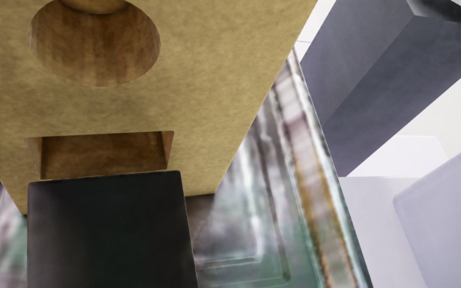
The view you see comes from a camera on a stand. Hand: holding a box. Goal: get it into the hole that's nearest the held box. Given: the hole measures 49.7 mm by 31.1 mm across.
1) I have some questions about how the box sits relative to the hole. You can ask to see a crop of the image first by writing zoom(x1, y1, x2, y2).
zoom(0, 8, 280, 288)
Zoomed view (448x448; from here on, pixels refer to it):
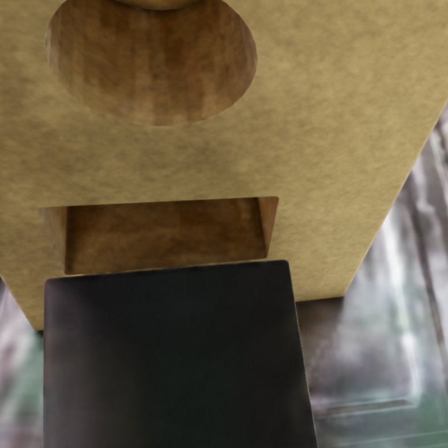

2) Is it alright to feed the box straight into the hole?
No. Tilt the box's rear end 4° nearer to the camera, pivoting on its leading end. Turn it 2° anticlockwise, as seen from its rear end. Move the box 1.7 mm nearer to the camera. Then slide it straight in.

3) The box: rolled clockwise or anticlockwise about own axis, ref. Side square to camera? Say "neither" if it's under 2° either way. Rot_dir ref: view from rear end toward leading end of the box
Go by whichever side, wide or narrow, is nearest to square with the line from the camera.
clockwise
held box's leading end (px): (175, 290)
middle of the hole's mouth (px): (169, 237)
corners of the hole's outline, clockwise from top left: (36, 207), (281, 195), (266, 258), (64, 275)
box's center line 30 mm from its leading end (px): (186, 425)
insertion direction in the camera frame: [-0.22, -0.85, 0.48]
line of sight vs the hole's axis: 60°
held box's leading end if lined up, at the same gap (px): (172, 287)
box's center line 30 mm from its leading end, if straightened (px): (184, 424)
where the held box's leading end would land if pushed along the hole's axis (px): (171, 240)
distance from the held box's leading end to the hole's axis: 1.8 mm
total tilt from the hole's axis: 4°
